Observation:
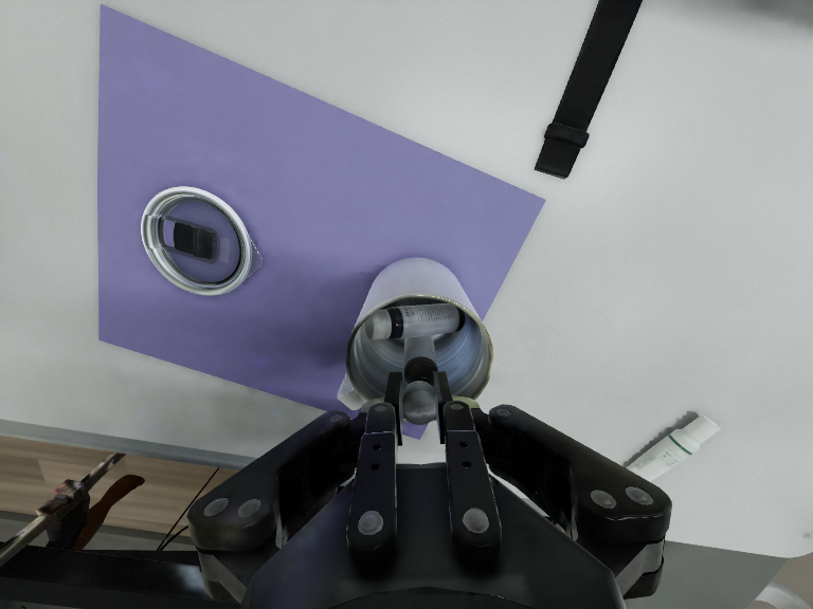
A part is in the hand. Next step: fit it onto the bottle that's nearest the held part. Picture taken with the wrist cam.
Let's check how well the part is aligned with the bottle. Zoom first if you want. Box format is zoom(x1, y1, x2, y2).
zoom(350, 340, 460, 450)
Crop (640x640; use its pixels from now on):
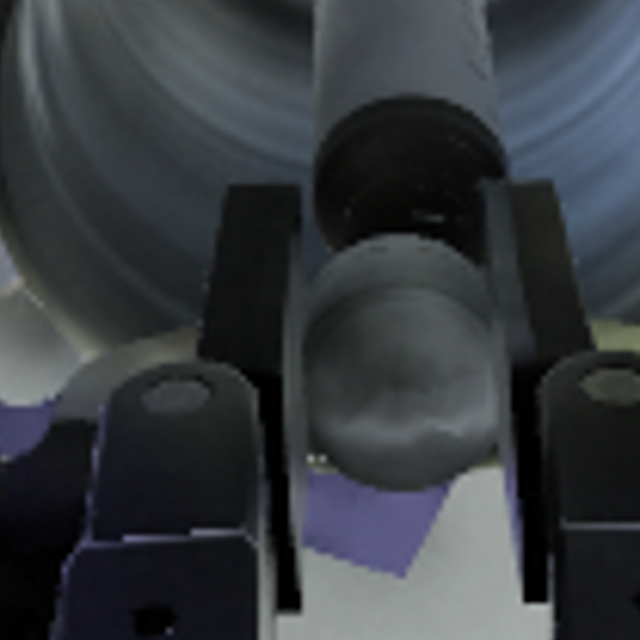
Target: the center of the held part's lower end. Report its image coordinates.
[400, 334]
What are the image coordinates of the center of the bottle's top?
[414, 251]
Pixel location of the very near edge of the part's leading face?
[395, 233]
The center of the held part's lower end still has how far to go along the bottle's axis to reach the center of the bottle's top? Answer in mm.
17.8 mm
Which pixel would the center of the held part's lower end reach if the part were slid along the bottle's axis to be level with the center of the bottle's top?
[395, 231]
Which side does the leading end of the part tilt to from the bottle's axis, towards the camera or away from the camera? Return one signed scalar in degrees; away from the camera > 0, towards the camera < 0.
15
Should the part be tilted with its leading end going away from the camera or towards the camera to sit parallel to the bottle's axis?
towards
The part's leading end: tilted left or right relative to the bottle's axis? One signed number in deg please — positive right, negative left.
0
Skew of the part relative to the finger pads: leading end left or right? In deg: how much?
0 deg
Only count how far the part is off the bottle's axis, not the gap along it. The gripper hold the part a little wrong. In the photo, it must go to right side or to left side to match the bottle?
Right side
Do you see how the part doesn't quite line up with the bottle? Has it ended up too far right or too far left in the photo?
It's ended up too far left.
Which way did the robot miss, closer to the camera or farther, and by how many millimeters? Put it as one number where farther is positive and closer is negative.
-2.8 mm
